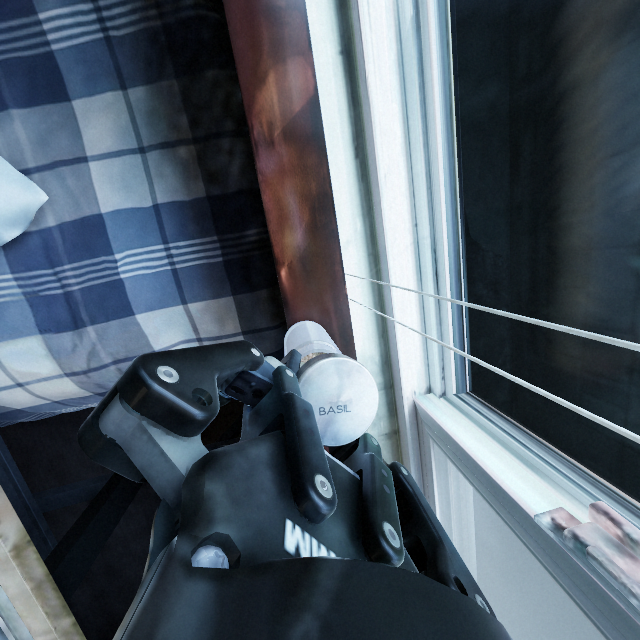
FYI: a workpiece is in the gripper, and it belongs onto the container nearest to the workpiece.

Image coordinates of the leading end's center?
(330, 394)
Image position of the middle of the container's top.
(318, 377)
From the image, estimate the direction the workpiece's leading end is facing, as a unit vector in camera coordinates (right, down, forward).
[-0.21, -0.02, 0.98]
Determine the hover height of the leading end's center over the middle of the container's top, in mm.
31.9 mm
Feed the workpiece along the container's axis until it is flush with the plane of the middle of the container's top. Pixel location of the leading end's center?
(321, 371)
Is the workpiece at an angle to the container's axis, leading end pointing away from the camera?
Yes
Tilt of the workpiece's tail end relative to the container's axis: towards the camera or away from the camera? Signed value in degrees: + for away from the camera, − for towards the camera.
-8
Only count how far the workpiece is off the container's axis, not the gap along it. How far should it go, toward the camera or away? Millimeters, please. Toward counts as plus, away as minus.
-3.2 mm
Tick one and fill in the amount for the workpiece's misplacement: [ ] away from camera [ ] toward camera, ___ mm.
Toward camera, 3.2 mm
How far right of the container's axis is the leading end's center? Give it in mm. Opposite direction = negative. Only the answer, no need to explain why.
3.1
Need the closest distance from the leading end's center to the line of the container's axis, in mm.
4.4 mm
